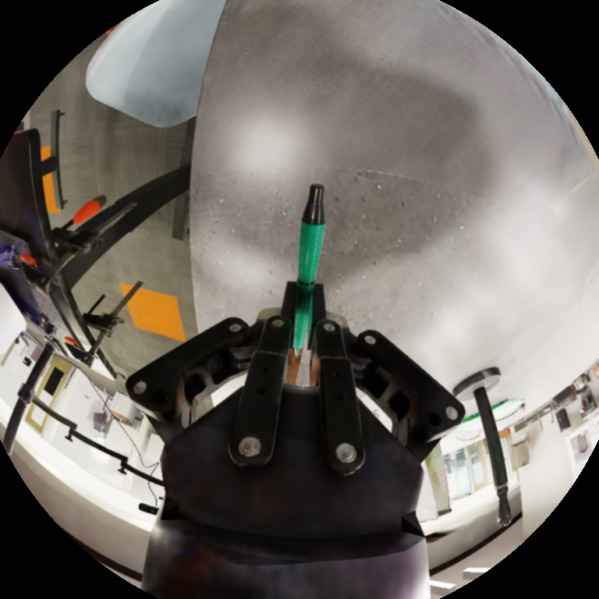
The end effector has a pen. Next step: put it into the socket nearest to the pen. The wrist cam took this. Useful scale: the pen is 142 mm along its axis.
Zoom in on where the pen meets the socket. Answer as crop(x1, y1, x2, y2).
crop(250, 300, 350, 400)
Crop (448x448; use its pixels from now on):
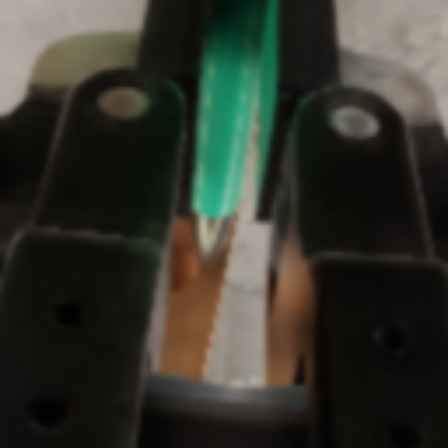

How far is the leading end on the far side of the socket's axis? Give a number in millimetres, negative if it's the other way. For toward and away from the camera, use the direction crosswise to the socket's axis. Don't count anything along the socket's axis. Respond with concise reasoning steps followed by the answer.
Leading end at [205, 258], socket at [169, 266]
Gap along the axis ≈ 0.3 mm
Pushed straight in, it lands at [204, 259]
Its miss has a component of 13.1 px away from the camera
Scale that way ≈ 4.38 px/mm
Offset = 13.1 / 4.38 = 3.0 mm
So: +3.0

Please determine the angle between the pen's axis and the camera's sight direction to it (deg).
31°

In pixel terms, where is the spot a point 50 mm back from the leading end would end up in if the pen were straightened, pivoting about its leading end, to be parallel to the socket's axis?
[237, 85]
